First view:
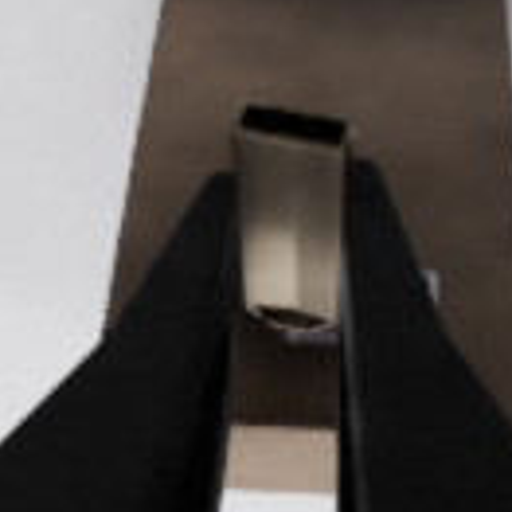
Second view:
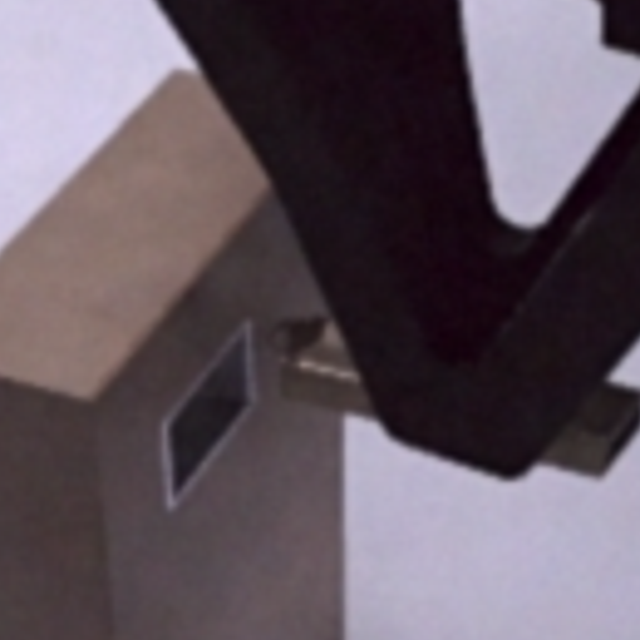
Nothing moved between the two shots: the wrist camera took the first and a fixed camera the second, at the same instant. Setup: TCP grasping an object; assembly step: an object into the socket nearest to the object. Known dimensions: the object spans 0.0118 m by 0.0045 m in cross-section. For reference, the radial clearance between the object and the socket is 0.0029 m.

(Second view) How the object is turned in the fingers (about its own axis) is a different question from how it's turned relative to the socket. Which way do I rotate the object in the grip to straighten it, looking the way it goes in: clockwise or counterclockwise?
counterclockwise
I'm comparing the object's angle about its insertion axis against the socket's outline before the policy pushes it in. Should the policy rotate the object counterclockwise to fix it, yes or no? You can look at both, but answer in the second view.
Yes.
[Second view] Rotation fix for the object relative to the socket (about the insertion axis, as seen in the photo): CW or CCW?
CCW
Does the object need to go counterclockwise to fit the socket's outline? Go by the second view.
Yes
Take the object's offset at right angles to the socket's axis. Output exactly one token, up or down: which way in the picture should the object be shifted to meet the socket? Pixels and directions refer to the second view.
down
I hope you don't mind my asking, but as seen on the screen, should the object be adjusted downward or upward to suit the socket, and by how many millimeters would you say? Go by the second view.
Downward, 8 mm
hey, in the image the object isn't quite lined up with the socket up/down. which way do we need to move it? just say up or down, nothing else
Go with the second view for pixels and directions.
down
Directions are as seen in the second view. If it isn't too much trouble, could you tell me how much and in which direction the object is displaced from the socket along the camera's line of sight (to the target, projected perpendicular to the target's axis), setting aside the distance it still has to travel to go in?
4 mm away from the camera
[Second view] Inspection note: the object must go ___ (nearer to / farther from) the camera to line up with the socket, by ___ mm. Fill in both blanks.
Nearer to, 4 mm
